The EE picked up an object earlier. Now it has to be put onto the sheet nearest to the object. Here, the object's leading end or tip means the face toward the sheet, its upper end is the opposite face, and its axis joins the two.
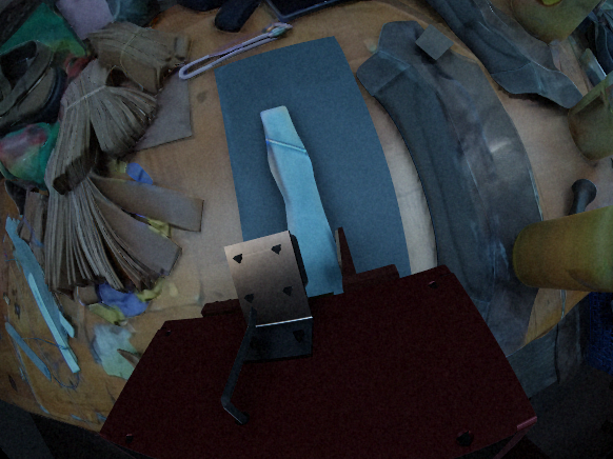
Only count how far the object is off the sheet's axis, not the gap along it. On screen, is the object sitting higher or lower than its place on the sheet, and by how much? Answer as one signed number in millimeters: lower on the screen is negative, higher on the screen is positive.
-7.2 mm
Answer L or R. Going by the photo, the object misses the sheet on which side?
L
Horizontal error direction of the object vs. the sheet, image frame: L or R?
L
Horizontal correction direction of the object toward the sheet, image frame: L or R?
R
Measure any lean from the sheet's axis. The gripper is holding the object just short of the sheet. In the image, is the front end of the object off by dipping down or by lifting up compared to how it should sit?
down
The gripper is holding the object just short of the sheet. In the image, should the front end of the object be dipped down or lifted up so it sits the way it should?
up
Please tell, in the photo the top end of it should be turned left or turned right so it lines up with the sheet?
right
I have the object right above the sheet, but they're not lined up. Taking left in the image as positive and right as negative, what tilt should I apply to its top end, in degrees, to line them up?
-10°
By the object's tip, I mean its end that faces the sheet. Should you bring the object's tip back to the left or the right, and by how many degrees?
The left, 10°
